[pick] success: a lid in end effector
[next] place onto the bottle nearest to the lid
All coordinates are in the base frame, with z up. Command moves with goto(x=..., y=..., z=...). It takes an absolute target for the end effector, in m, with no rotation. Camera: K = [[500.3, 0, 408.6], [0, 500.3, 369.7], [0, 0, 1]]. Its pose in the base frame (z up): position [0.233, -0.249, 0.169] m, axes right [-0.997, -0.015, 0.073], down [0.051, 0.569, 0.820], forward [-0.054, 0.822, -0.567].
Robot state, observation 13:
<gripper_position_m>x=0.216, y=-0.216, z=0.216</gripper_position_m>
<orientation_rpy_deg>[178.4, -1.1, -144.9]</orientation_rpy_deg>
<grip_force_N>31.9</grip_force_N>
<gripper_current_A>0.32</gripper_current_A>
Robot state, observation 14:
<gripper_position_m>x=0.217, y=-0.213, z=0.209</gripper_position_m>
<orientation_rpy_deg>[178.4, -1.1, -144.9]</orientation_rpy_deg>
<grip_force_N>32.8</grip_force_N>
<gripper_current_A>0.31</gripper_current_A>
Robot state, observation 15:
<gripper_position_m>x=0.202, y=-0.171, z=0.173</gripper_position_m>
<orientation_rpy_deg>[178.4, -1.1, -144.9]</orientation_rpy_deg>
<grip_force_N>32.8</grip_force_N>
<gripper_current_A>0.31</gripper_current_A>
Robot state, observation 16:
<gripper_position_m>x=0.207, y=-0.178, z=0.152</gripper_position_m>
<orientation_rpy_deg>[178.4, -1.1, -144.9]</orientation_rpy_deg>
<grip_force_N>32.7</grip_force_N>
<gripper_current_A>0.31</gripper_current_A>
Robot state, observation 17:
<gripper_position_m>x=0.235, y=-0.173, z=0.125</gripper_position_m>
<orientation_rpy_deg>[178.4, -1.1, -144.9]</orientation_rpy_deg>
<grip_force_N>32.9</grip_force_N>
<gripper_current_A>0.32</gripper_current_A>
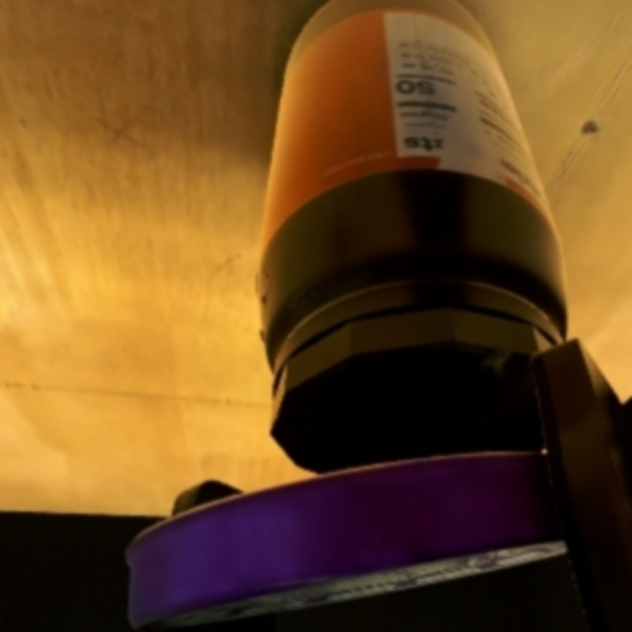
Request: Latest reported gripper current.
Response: 0.32 A
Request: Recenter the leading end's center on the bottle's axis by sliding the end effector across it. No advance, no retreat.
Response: goto(x=0.225, y=-0.161, z=0.125)
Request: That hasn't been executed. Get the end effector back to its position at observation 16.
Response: goto(x=0.207, y=-0.178, z=0.152)
